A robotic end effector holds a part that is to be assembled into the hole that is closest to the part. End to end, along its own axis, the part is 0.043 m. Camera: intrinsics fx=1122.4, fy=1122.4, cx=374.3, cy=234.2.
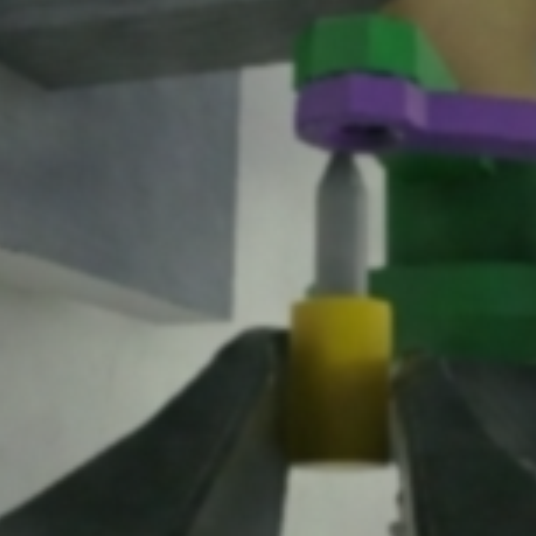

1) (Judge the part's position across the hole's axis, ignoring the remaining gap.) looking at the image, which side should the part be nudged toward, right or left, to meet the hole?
right
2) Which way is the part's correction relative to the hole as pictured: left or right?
Right
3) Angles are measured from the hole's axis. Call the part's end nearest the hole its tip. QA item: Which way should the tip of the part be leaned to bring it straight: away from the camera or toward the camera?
The tip should be leaned 5° toward the camera.
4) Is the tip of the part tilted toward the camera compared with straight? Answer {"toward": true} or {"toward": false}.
{"toward": false}
